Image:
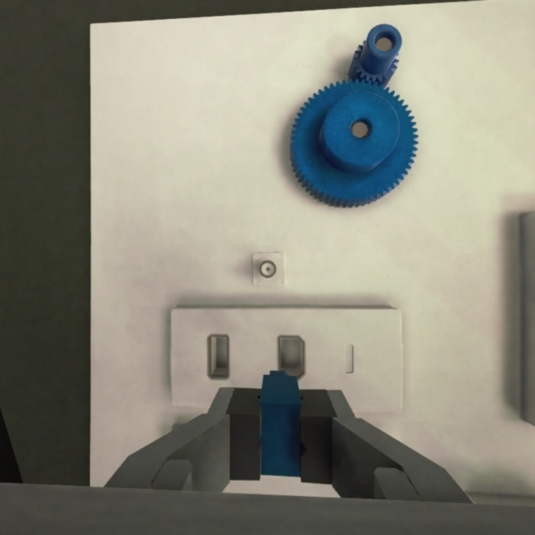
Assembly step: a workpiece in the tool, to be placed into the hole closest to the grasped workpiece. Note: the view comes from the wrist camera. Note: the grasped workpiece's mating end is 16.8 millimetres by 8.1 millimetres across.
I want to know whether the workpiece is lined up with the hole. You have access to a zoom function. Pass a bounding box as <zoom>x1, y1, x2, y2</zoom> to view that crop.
<zoom>190, 330, 330, 470</zoom>
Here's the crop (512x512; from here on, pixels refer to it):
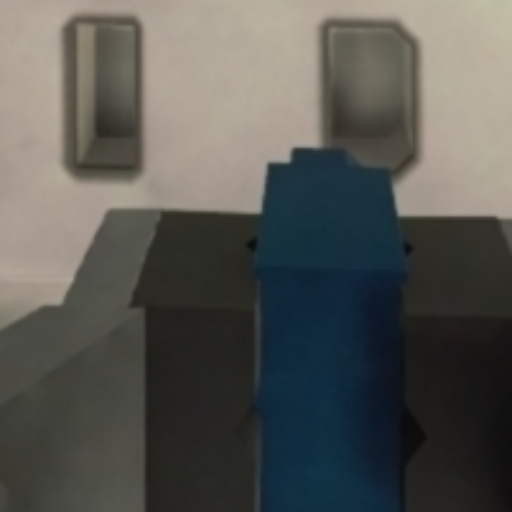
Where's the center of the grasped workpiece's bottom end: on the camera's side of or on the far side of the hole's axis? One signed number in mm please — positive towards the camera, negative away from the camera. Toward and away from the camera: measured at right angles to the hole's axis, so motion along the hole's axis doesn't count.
-3.1
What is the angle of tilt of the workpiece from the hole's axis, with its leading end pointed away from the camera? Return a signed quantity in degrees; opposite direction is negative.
-1
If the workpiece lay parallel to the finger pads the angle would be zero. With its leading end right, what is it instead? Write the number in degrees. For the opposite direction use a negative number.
0
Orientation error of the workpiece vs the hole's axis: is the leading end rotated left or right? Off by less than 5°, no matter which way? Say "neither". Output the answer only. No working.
neither
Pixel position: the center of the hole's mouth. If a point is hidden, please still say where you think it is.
(371, 100)
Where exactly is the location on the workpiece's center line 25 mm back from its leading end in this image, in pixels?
(331, 396)
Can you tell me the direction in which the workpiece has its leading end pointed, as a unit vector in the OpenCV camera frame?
[0.04, -0.02, 1.00]
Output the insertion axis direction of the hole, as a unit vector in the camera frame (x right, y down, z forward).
[0.05, 0.01, 1.00]
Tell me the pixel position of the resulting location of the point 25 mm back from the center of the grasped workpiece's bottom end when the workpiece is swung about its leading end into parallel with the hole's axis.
(328, 388)
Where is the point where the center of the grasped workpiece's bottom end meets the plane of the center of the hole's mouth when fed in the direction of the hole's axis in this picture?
(327, 125)
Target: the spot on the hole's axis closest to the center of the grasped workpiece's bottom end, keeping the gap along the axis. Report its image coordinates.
(384, 193)
